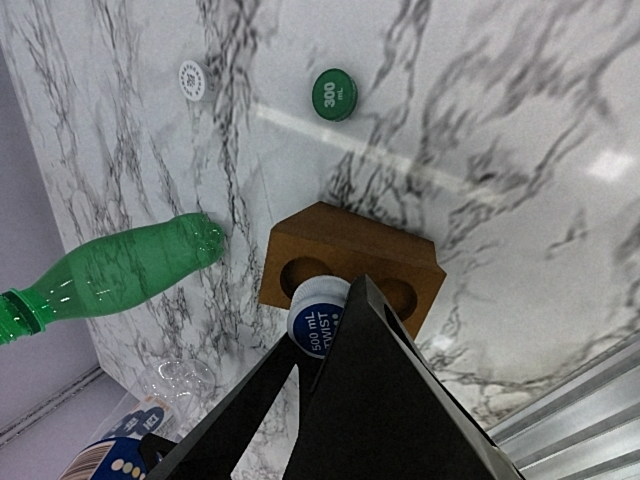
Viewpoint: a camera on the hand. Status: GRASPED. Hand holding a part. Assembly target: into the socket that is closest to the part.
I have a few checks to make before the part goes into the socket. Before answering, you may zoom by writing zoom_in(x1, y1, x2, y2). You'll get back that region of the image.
zoom_in(250, 180, 440, 370)
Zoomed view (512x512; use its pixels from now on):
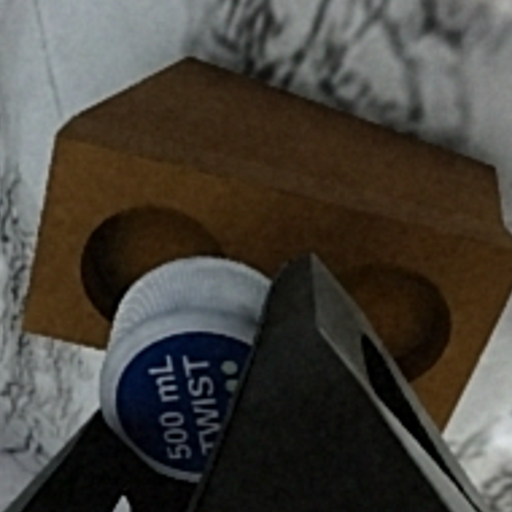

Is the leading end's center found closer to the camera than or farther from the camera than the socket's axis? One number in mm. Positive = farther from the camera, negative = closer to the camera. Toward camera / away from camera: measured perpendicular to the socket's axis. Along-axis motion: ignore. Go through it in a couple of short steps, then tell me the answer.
Leading end at [205, 339], socket at [153, 274]
Gap along the axis ≈ 30.4 mm
Pushed straight in, it lands at [211, 253]
Its miss has a component of 29.9 px closer to the camera
Scale that way ≈ 4.15 px/mm
Offset = 29.9 / 4.15 = 7.2 mm
=> -7.2
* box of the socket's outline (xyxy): [80, 205, 227, 337]
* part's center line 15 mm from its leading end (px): [202, 404]
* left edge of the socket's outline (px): [80, 262]
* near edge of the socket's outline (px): [163, 206]
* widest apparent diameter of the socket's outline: 148 px
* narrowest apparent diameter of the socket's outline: 130 px
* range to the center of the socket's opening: 13.2 cm
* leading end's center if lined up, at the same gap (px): [131, 364]
